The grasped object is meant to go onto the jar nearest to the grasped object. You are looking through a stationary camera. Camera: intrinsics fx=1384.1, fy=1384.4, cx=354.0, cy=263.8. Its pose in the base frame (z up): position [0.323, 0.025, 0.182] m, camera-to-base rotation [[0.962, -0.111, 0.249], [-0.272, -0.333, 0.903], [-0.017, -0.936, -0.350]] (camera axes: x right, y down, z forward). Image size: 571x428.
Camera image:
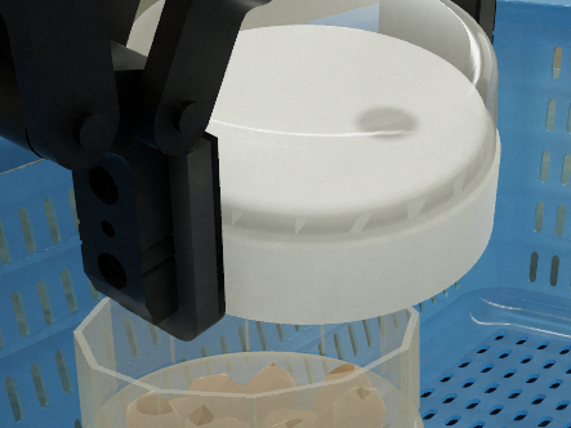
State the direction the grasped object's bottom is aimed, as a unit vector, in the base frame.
[0.04, 0.29, -0.96]
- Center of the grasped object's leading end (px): (306, 207)
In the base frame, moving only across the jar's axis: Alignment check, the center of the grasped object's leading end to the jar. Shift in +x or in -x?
-x
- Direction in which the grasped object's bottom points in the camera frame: [-0.03, 0.80, 0.60]
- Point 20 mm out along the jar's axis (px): (243, 216)
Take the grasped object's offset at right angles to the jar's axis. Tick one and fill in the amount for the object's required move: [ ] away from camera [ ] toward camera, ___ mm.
Toward camera, 12.4 mm
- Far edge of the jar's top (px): (249, 262)
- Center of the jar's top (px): (248, 322)
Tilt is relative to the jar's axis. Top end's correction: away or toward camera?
away
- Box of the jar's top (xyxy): [76, 263, 416, 395]
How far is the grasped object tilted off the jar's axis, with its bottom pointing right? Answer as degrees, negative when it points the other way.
-1
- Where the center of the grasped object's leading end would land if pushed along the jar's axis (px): (309, 294)
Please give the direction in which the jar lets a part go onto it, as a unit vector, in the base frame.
[0.00, 0.00, -1.00]
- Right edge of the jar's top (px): (419, 314)
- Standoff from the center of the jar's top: 17.3 mm
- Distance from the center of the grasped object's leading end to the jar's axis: 16.8 mm
